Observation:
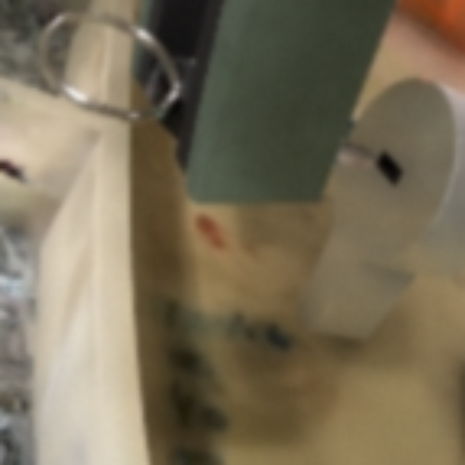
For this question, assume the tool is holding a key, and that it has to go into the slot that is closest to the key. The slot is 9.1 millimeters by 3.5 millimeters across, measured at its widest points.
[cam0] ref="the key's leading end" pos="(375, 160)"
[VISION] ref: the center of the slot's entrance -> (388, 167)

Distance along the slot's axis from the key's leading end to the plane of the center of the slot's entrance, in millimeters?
3.1 mm
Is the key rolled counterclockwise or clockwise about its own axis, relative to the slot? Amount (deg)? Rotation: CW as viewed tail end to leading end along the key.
Hard to tell from this view: somewhere between 20.0° clockwise and 18.0° counterclockwise. I'd look again from closer, or from another side.
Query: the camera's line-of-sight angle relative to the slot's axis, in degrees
54.3°
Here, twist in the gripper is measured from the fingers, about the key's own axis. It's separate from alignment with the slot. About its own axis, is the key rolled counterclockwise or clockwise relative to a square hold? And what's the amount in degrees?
Unclear from this view: somewhere between 34.0° clockwise and 5.0° counterclockwise. I'd look again from closer, or from another side.
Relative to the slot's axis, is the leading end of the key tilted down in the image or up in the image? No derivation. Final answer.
up
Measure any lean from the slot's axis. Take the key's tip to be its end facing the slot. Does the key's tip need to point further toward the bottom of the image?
Yes
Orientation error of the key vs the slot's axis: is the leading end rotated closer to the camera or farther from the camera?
farther
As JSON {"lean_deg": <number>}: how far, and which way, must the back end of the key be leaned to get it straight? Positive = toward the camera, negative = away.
{"lean_deg": -10.9}
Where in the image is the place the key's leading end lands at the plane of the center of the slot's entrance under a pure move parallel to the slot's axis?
(385, 164)
